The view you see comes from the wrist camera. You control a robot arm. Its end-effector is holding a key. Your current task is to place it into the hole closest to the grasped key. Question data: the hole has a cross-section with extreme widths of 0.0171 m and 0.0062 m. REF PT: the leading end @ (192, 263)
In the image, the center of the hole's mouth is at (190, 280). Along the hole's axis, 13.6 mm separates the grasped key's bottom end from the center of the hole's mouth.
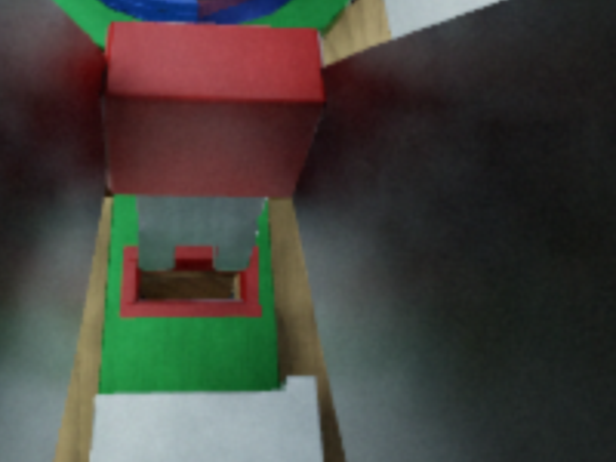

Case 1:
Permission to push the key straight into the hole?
Not yet. Shift the key 2.4 mm away from the viewer. Then guide it straight in.
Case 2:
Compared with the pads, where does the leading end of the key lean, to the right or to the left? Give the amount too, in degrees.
0°
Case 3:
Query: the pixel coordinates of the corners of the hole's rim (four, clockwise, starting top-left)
(139, 261), (241, 261), (243, 299), (137, 300)
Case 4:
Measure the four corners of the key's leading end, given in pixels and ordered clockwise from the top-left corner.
(145, 251), (239, 252), (239, 274), (144, 273)
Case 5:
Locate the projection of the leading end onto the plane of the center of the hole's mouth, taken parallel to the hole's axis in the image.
(188, 294)
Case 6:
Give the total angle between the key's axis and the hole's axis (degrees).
1°
